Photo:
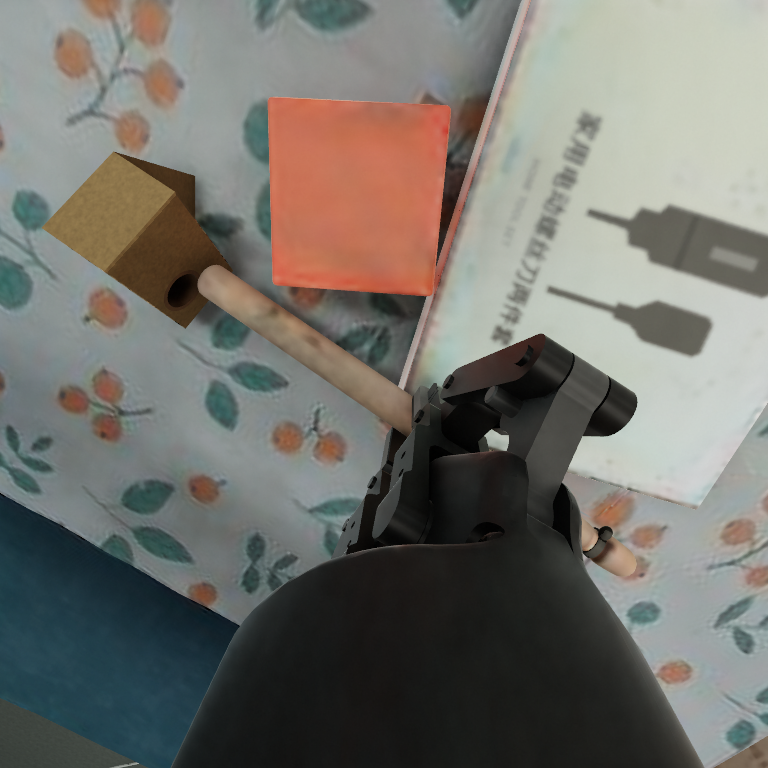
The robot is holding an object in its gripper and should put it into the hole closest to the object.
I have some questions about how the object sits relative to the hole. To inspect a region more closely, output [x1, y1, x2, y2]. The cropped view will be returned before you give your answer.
[130, 160, 340, 370]
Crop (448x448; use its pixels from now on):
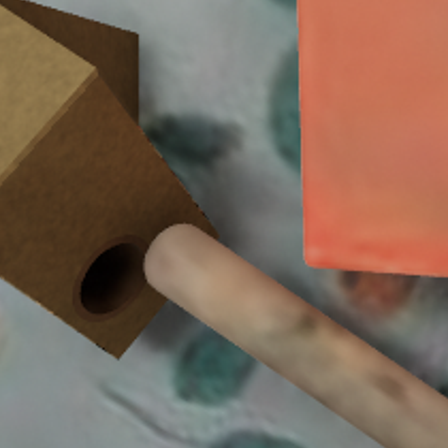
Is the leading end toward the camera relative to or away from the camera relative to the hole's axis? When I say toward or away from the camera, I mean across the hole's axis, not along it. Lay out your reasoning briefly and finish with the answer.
Leading end at (161, 247), hole at (113, 279)
Gap along the axis ≈ 6.6 mm
Pushed straight in, it lands at (138, 232)
Its miss has a component of 7.6 px toward the camera
Scale that way ≈ 2.76 px/mm
Offset = 7.6 / 2.76 = 2.8 mm
Final answer: toward
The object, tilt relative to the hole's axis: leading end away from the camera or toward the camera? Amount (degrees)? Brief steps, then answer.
Leading end at (161, 247)
50 mm back along its center line: (339, 370)
If it were straight, that would be at (339, 368)
The difference has a component of 2.1 px away from the camera
At about 1.62 px/mm, that's 2.1 / 1.62 = 1.3 mm
Its tail end leans asin(1.3 / 50) = 1° that way, so its leading end points toward the camera
Final answer: toward, 1 degree
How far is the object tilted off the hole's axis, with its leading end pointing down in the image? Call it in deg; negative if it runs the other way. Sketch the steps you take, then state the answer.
Leading end at (161, 247)
50 mm back along its center line: (339, 370)
If it were straight, that would be at (339, 368)
The difference has a component of 1.7 px down in the image
At about 4.53 px/mm, that's 1.7 / 4.53 = 0.4 mm
Its tail end leans asin(0.4 / 50) = 0° that way
Final answer: 0
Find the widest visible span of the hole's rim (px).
82 px
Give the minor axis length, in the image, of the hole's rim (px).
51 px
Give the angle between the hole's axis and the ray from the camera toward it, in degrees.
57 degrees
